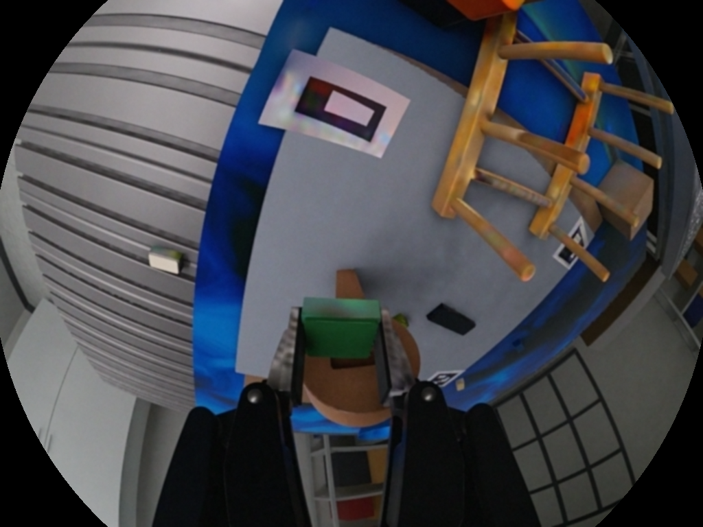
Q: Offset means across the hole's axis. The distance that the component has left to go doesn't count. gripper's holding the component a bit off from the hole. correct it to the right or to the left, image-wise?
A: to the right
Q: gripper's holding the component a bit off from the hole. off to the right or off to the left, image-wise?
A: to the left
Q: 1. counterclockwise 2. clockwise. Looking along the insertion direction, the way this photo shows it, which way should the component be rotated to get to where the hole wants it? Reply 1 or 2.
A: 1
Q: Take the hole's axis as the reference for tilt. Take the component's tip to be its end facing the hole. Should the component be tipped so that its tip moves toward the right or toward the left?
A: Its tip should move toward the right.
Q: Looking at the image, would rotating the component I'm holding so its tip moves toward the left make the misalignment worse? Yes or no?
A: Yes
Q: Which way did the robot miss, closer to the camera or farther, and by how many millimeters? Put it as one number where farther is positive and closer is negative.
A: -10 mm
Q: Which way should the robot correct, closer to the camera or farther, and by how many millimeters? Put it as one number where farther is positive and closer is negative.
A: +10 mm
